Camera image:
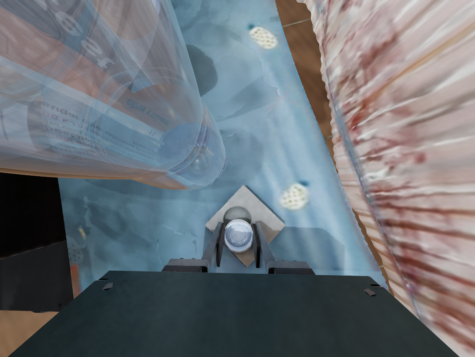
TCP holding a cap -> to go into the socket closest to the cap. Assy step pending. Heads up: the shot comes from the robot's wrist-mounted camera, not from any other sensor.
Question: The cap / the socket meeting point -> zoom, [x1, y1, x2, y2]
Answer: [190, 180, 300, 290]
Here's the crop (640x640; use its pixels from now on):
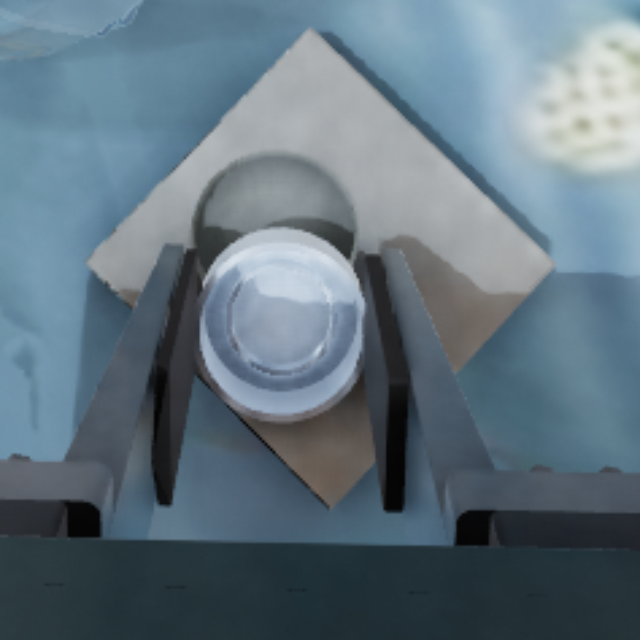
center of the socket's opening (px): (274, 235)
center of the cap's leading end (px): (281, 310)
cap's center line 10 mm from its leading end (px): (280, 328)
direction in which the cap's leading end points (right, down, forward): [0.01, 0.03, 1.00]
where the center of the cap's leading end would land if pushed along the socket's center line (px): (281, 303)
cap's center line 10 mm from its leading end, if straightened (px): (281, 324)
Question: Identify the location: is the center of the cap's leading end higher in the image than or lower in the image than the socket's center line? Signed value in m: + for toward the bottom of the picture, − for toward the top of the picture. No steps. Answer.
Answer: 0.0140
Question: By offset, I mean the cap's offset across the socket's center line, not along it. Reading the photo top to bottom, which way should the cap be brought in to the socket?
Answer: Toward the top
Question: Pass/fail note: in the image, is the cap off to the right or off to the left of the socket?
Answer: Off to the right
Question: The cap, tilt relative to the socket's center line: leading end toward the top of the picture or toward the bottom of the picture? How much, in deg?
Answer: up, 3.6°
